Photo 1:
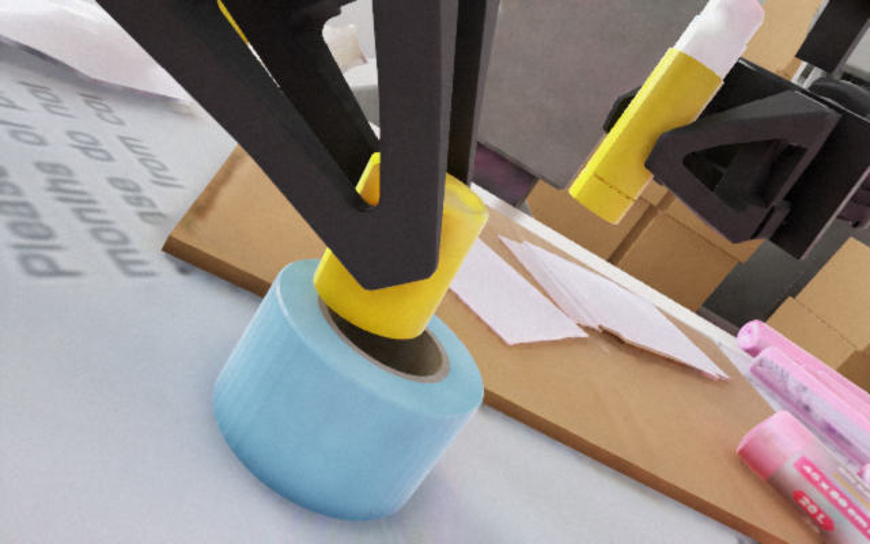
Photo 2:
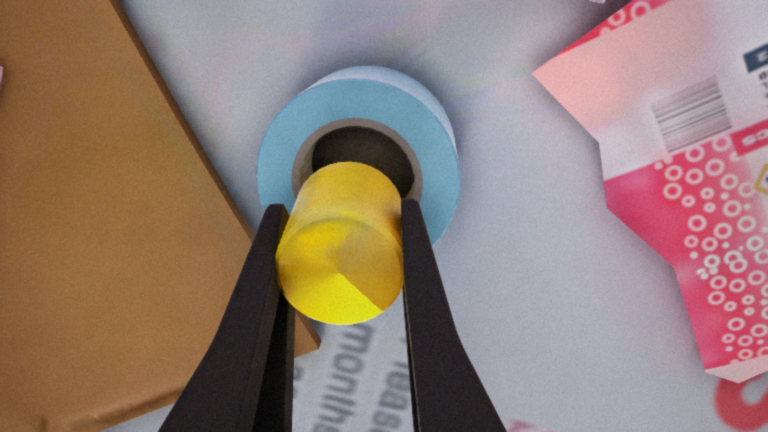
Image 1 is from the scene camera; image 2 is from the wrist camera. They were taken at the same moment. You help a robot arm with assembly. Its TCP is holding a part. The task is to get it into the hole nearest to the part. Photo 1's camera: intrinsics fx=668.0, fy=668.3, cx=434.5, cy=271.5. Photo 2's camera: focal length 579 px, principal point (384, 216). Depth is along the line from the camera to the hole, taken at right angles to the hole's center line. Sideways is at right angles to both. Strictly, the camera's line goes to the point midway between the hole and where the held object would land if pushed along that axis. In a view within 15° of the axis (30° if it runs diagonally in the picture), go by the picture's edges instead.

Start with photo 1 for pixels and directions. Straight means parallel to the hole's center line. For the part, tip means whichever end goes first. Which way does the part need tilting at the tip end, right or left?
Left
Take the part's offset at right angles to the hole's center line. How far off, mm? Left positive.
6 mm
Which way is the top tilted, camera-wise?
Toward the camera.
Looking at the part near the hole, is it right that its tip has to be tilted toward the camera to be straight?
Yes
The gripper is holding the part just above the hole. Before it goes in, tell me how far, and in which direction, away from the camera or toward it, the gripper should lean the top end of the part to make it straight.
3 degrees, away from the camera
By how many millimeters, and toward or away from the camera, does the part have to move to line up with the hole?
3 mm toward the camera.
